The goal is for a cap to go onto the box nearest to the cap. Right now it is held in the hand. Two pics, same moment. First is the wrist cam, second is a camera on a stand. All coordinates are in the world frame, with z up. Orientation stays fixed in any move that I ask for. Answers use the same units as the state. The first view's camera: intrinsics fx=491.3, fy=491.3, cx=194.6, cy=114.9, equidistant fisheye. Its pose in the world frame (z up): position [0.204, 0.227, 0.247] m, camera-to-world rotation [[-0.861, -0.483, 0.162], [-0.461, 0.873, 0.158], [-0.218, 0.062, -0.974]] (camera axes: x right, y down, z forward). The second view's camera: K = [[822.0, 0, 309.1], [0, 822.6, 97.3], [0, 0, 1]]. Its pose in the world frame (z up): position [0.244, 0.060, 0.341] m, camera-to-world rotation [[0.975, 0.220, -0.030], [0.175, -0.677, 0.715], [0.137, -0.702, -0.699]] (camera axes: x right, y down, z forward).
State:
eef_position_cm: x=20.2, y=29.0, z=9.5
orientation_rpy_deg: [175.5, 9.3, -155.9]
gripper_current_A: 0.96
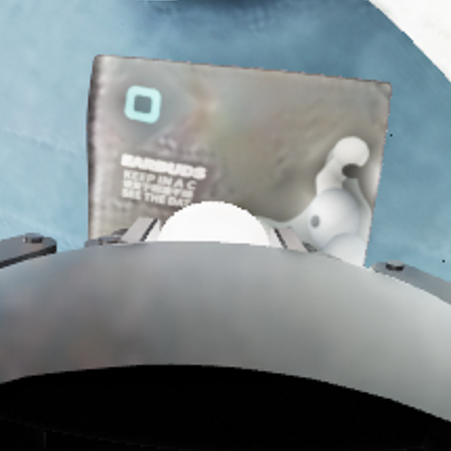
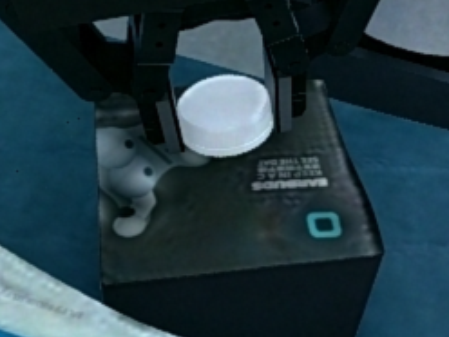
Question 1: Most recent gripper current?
0.96 A
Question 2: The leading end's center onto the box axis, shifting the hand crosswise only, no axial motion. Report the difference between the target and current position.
x=0.6, y=-1.3, z=0.0
